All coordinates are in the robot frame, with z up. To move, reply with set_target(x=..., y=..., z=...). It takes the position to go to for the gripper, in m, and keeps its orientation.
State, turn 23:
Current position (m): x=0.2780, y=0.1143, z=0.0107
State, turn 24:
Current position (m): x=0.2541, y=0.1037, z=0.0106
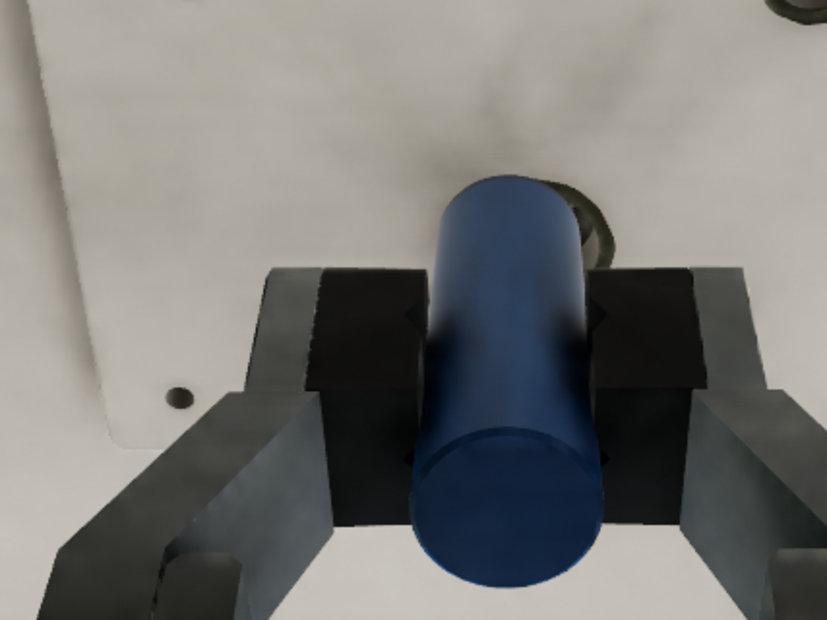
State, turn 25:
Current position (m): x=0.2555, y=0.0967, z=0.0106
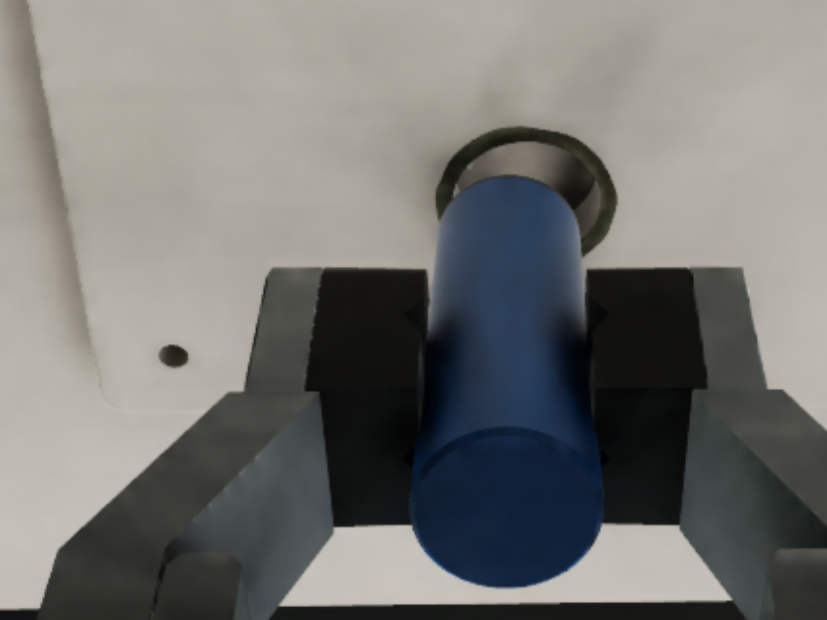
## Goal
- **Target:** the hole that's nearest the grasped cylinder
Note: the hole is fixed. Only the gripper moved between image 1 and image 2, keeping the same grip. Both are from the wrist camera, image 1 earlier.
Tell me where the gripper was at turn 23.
x=0.2780, y=0.1143, z=0.0107
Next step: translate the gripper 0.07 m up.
set_target(x=0.2555, y=0.0967, z=0.0806)
